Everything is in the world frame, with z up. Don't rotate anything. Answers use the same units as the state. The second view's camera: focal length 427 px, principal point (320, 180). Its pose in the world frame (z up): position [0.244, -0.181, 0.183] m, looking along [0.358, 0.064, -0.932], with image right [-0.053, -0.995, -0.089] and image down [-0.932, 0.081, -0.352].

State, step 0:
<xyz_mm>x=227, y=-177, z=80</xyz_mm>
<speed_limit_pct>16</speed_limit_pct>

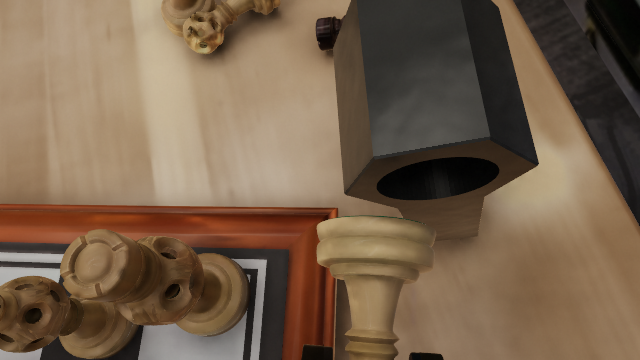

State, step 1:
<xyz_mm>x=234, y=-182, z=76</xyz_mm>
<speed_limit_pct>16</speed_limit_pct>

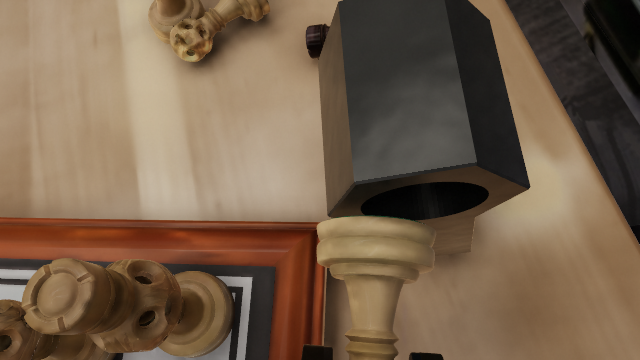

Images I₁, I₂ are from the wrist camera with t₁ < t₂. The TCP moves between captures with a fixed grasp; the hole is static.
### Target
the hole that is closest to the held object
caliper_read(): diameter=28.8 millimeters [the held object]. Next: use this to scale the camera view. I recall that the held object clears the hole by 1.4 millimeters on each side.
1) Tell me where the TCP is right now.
x=234, y=-182, z=76
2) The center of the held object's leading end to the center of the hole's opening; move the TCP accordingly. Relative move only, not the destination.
x=6, y=-13, z=-2
